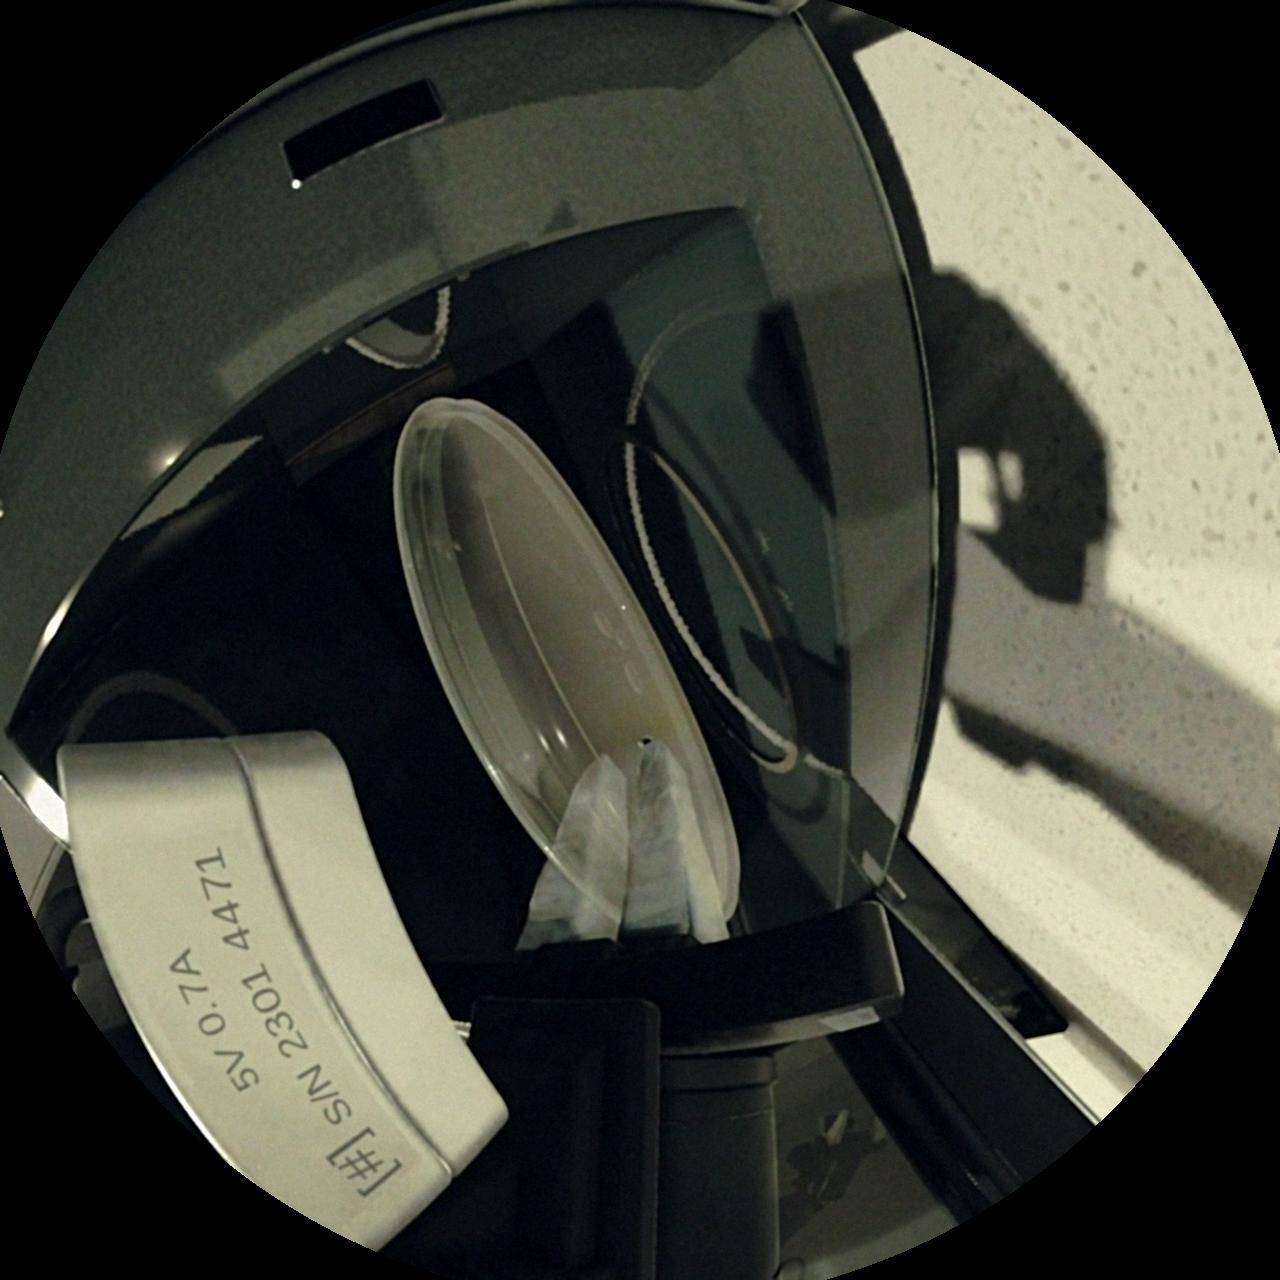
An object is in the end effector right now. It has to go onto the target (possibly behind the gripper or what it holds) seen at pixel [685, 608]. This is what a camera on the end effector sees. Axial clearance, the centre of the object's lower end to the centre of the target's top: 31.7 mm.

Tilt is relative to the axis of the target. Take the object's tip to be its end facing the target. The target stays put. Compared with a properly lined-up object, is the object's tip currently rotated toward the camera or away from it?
The tip is rotated 13° toward the camera.

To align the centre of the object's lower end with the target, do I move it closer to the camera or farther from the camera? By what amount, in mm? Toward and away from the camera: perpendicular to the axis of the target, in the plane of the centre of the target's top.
Hard to tell from this view: probably between 7.0 mm closer and 3.0 mm farther. I'd look again from closer, or from another side.

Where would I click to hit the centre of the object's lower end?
(630, 641)

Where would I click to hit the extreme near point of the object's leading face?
(551, 684)

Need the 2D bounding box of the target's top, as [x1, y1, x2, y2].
[600, 430, 797, 772]

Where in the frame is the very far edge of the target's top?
(659, 622)

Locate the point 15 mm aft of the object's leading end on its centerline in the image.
(603, 655)

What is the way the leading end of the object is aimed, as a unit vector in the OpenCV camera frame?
[0.88, -0.45, -0.13]

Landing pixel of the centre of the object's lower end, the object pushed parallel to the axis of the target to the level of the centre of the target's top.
(686, 611)

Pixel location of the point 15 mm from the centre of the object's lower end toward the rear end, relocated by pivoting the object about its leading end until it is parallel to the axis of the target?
(603, 655)
